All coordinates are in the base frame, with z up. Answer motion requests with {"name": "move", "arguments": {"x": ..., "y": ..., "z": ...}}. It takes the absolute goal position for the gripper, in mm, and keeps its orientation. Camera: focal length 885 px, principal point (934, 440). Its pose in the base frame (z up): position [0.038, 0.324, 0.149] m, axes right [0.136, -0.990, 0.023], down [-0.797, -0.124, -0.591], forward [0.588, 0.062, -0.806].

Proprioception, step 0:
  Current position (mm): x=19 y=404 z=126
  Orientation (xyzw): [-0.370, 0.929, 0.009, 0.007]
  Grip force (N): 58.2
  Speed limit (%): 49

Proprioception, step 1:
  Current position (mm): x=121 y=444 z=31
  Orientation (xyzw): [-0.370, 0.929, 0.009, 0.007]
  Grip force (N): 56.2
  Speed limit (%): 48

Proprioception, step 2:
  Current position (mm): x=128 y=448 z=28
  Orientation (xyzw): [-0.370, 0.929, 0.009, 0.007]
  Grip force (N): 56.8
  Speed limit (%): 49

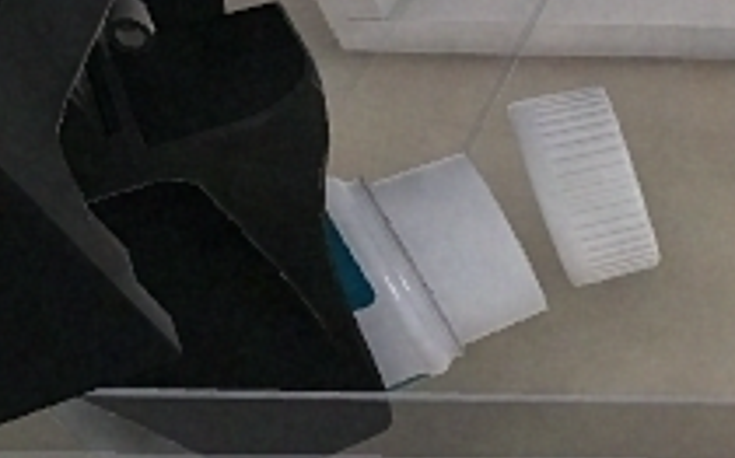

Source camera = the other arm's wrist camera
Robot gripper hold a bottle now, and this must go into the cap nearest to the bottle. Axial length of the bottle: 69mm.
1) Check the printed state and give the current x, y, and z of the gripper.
x=128 y=448 z=28
